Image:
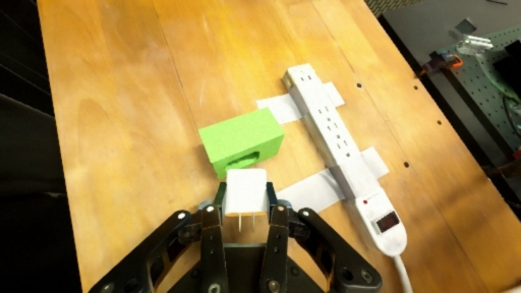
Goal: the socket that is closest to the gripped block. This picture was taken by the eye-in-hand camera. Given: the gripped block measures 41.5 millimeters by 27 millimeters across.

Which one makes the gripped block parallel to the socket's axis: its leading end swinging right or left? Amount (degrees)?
left, 24.0°
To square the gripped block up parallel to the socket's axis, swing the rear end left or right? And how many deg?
right, 24.0°
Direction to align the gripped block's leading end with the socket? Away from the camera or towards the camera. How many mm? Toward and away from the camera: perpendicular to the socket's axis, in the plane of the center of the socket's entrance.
Hard to tell from this view: somewhere between 10.0 mm towards and 3.0 mm away. A closer look or another angle would help.
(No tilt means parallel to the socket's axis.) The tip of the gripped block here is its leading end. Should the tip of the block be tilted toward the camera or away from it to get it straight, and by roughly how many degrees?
Toward the camera, 3.5°
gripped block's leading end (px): (246, 173)
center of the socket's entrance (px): (242, 162)
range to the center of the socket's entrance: 18.7 cm
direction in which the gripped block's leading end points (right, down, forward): [-0.04, -0.87, 0.48]
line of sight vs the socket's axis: 67.6°
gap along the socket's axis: 13.9 mm
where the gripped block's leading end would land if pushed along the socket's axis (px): (241, 162)
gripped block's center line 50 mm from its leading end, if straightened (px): (268, 217)
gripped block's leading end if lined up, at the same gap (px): (247, 172)
